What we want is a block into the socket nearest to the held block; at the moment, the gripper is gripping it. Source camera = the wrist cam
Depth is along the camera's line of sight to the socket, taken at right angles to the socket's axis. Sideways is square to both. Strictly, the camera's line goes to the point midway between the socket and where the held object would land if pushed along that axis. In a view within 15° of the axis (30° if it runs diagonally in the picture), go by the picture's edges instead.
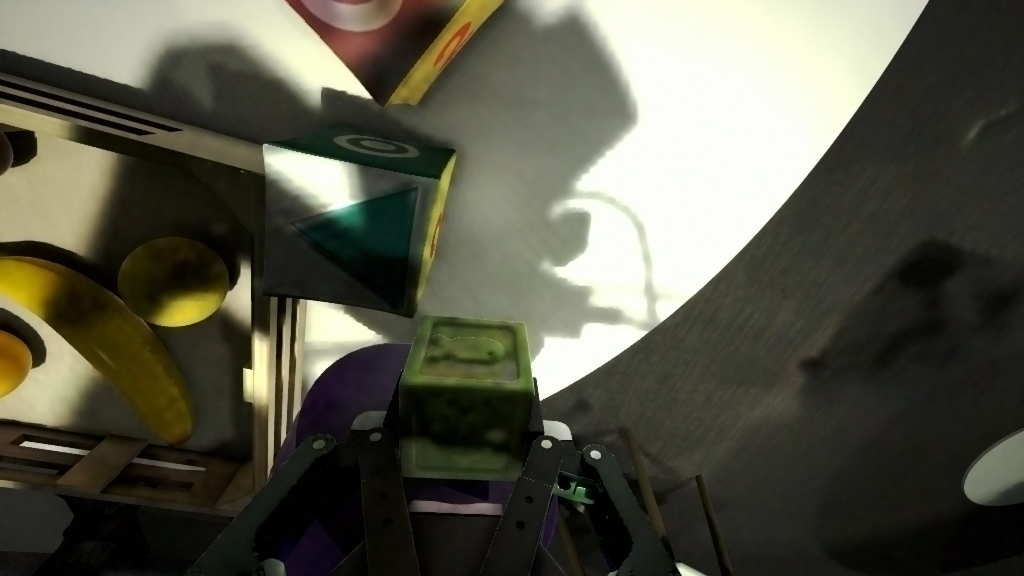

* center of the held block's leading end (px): x=465, y=434
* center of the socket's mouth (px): x=445, y=438
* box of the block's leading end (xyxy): [400, 394, 519, 483]
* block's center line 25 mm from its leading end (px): x=467, y=396
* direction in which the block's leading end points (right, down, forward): [-0.11, 0.89, 0.44]
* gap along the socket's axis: 15 mm
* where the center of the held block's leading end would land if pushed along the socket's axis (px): x=451, y=451

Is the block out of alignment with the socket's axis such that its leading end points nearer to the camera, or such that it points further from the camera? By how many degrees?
further, 10°

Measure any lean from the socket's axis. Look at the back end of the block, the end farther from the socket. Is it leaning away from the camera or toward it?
Toward it

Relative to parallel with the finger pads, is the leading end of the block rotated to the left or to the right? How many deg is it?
0°

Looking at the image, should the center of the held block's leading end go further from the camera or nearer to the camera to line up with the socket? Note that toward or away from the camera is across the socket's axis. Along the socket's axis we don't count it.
further

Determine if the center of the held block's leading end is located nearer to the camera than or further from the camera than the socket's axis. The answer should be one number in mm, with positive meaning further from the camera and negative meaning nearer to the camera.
-4

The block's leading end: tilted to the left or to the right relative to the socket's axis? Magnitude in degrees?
right, 23°

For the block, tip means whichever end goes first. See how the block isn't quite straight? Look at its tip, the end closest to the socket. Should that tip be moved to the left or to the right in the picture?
Left
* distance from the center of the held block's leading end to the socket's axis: 8 mm
